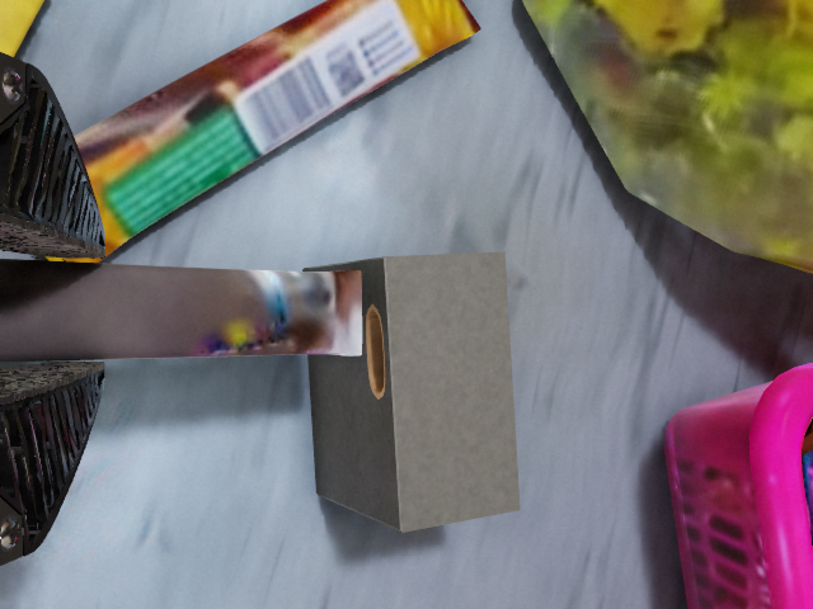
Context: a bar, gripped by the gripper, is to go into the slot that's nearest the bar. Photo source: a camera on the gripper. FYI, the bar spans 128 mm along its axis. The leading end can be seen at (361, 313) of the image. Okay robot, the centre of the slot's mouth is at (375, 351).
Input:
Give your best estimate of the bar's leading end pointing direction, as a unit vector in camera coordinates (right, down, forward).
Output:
[0.77, 0.01, 0.64]
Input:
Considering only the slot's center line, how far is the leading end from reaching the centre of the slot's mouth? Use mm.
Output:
6.7 mm
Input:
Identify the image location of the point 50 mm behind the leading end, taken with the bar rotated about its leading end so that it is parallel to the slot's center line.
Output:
(168, 326)
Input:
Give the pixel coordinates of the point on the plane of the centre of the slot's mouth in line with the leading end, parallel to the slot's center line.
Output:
(384, 311)
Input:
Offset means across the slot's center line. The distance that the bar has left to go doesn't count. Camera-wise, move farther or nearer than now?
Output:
Farther
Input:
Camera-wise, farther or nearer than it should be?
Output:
Nearer
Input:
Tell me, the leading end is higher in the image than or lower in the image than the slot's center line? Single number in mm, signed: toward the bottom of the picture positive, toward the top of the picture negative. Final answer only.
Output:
-10.6
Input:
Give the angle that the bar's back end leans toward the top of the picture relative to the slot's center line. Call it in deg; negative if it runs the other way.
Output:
3
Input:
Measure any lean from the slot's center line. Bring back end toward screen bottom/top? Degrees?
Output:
Toward screen bottom, 3°
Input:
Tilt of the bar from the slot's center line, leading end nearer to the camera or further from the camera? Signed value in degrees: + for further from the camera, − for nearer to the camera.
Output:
12
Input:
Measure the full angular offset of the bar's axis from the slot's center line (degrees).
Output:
13 degrees
